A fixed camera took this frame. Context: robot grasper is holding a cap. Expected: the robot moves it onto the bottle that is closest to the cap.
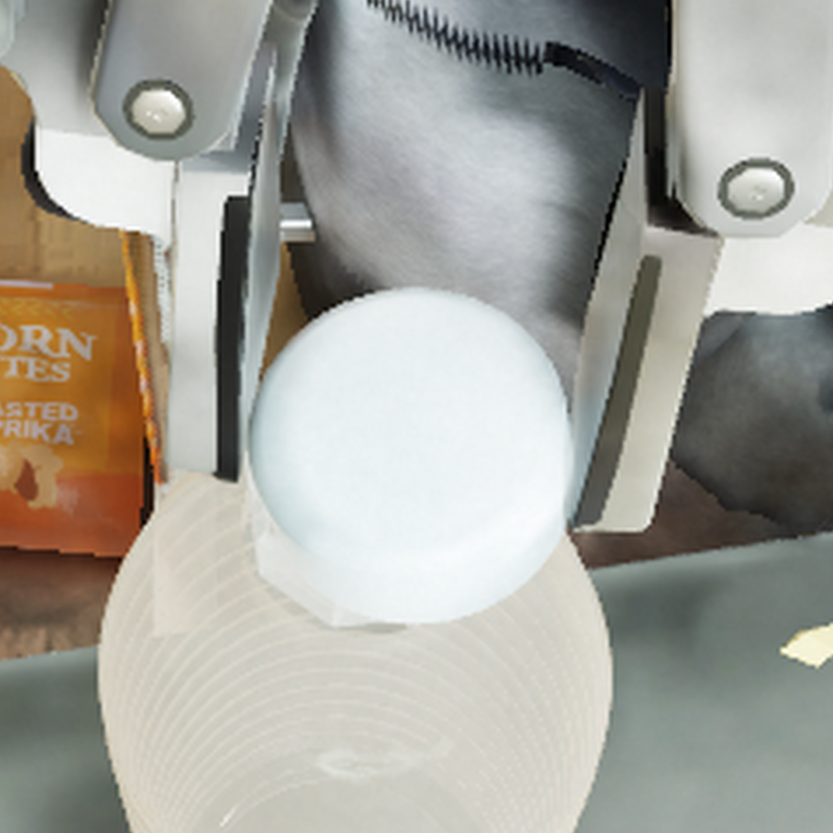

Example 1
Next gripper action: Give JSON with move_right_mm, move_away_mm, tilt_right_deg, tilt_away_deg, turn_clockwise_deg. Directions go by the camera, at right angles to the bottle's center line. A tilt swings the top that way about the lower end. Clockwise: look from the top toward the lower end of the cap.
{"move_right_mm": -5.5, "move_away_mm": 1.5, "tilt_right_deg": 11, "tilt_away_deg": 0, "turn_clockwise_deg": 0}
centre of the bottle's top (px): [364, 481]
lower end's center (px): [420, 481]
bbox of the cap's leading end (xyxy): [270, 348, 575, 625]
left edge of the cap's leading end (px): [271, 475]
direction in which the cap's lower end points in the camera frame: [0.20, 0.53, 0.82]
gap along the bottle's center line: 4.9 mm
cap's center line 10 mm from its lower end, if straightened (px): [427, 435]
